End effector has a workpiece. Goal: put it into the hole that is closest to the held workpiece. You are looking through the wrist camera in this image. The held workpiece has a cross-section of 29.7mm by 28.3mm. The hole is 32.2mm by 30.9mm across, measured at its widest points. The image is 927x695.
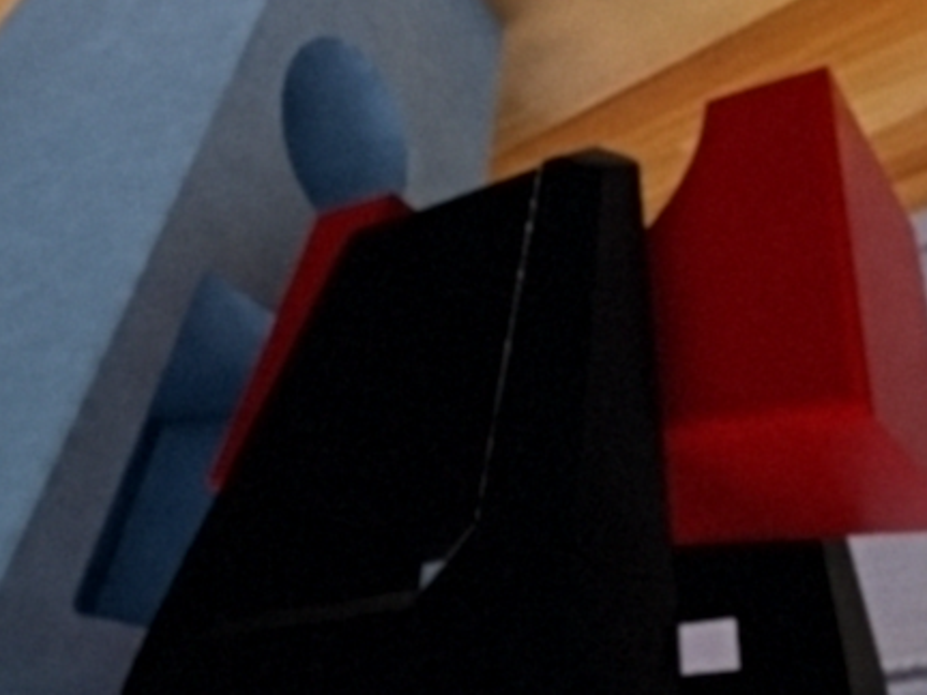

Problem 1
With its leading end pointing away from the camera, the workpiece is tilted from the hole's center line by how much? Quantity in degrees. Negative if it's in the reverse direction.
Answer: 13
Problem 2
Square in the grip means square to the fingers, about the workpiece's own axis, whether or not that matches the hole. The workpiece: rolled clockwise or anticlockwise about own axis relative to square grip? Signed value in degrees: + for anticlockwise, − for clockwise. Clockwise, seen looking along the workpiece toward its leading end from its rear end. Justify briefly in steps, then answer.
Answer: Across its leading end, its midline runs from (325, 525) to (402, 271)
Square in the fingers, that would run from (328, 527) to (399, 269)
So it's rolled about 2° clockwise
=> -2
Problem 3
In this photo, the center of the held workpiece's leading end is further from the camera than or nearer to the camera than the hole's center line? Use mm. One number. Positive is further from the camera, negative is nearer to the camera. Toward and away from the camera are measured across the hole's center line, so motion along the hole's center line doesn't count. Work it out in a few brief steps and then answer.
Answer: Leading end at (368, 384), hole at (258, 467)
Gap along the axis ≈ 10.8 mm
Pushed straight in, it lands at (285, 400)
Its miss has a component of 28.0 px further from the camera
Scale that way ≈ 6.36 px/mm
Offset = 28.0 / 6.36 = 4.4 mm
=> 4.4
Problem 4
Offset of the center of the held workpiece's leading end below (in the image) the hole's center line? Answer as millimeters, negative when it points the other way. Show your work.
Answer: Leading end at (368, 384), hole at (258, 467)
Gap along the axis ≈ 10.8 mm
Pushed straight in, it lands at (285, 400)
Its miss has a component of 61.4 px toward the top of the picture
Scale that way ≈ 9.66 px/mm
Offset = 61.4 / 9.66 = 6.4 mm
=> -6.4
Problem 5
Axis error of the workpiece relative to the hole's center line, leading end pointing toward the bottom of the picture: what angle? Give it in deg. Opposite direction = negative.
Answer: -1
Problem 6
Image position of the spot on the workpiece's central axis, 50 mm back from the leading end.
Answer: (786, 315)
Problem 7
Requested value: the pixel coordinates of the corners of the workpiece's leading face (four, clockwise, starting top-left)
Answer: (314, 211), (475, 320), (422, 558), (202, 484)
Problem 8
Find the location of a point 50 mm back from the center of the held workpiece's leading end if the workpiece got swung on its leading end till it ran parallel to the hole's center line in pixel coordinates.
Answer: (805, 302)
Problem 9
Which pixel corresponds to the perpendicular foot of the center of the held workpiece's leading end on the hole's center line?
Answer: (346, 451)
